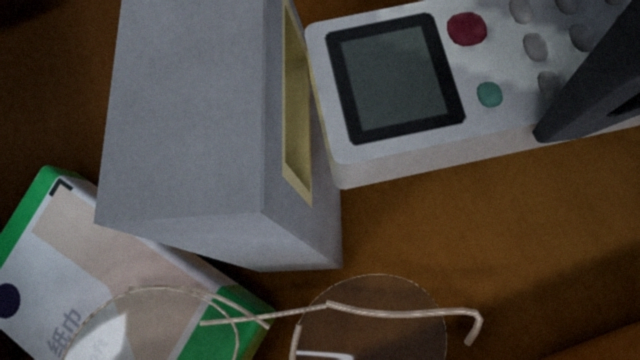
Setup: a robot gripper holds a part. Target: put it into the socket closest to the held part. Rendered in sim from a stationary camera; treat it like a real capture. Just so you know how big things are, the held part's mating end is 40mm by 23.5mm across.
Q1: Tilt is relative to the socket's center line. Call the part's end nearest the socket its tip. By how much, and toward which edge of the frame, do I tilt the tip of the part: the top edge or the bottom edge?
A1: 5° toward the top edge

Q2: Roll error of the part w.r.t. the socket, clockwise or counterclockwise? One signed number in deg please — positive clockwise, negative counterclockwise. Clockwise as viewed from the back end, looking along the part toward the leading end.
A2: -2

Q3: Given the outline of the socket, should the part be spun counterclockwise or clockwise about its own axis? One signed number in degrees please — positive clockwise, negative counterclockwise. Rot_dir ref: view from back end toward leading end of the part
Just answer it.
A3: 2

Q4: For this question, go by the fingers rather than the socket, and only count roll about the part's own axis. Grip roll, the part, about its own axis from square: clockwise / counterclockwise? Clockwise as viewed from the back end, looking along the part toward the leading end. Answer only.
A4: Counterclockwise

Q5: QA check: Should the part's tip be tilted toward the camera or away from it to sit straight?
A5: The tip should be tilted 12° away from the camera.

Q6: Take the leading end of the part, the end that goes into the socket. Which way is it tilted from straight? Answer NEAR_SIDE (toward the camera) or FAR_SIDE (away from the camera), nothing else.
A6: NEAR_SIDE

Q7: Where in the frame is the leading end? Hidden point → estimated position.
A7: (319, 112)

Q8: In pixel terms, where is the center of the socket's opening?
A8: (298, 103)

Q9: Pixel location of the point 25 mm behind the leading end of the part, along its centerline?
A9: (408, 93)

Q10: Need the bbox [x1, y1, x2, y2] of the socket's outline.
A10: [285, 4, 310, 192]

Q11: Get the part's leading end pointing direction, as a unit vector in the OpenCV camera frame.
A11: [-0.98, 0.21, -0.01]

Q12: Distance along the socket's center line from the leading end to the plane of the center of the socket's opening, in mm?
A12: 6.0 mm

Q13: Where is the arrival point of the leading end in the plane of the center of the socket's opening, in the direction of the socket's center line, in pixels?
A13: (298, 114)
